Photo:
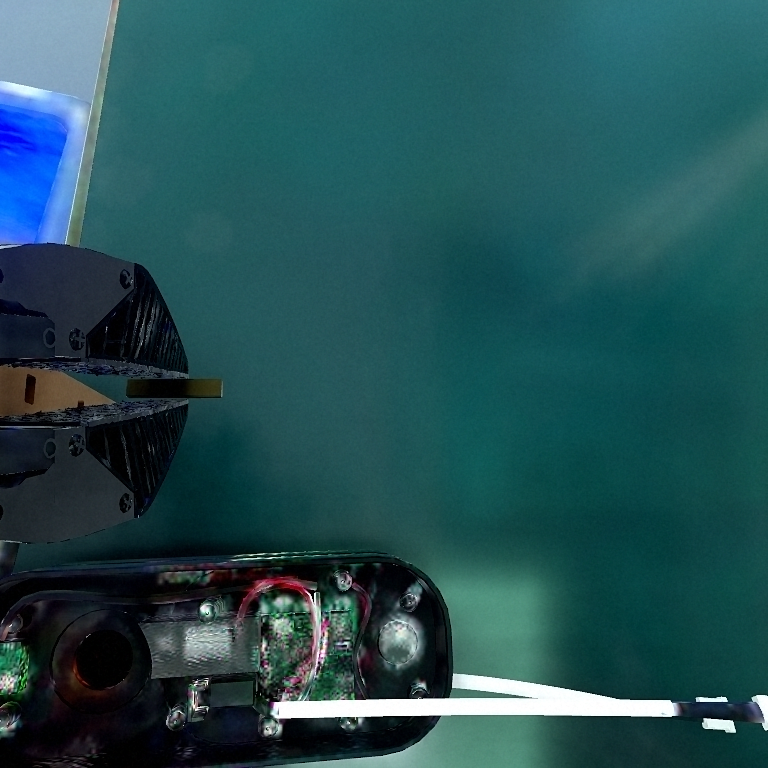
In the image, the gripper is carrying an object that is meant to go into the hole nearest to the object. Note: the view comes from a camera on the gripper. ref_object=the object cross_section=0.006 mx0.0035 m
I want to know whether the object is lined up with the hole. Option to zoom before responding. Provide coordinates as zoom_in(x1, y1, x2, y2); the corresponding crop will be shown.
zoom_in(0, 210, 280, 490)
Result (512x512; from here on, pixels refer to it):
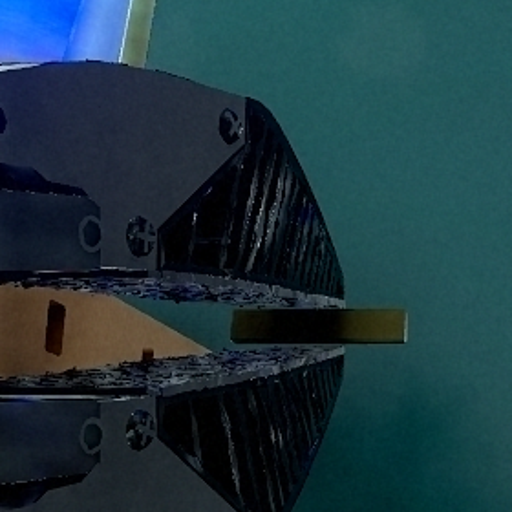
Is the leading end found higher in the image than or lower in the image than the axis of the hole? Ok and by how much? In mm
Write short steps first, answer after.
Leading end at (233, 326), hole at (55, 327)
Gap along the axis ≈ 28.3 mm
Pushed straight in, it lands at (63, 325)
Its miss has a component of 2.1 px up in the image
Scale that way ≈ 5.76 px/mm
Offset = 2.1 / 5.76 = 0.4 mm
So: higher, 0.4 mm
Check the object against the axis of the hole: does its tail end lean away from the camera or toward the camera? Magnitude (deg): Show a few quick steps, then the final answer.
If it were straight, the object would be seen about 75° from end-on
It's seen about 75° from end-on
Its tail end leans 75 - 75 = 0°
So: 0 degrees
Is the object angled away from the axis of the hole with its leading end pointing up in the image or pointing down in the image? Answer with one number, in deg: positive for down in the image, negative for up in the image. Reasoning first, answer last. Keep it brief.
Leading end at (233, 326)
30 mm back along its center line: (406, 326)
If it were straight, that would be at (405, 326)
The difference has a component of 0.6 px up in the image
At about 5.48 px/mm, that's 0.6 / 5.48 = 0.1 mm
Its tail end leans asin(0.1 / 30) = 0° that way
So: 0
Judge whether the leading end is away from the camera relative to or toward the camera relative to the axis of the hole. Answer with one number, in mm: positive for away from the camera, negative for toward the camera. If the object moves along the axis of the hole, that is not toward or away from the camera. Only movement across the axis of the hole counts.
3.3
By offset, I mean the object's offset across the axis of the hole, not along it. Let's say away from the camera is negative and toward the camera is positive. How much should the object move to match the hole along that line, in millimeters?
+3.3 mm
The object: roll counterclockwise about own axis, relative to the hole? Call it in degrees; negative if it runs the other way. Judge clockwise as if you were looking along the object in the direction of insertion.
0
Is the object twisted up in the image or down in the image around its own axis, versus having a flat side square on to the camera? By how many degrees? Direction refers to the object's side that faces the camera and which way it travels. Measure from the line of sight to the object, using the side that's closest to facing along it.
up, 11 degrees
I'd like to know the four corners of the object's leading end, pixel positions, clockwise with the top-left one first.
(231, 307), (237, 312), (235, 344), (229, 341)
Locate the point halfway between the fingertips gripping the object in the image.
(320, 326)
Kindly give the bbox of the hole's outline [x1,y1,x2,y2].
[44, 298, 66, 357]
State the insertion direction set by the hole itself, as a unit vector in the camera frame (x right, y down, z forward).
[-0.99, 0.00, -0.13]
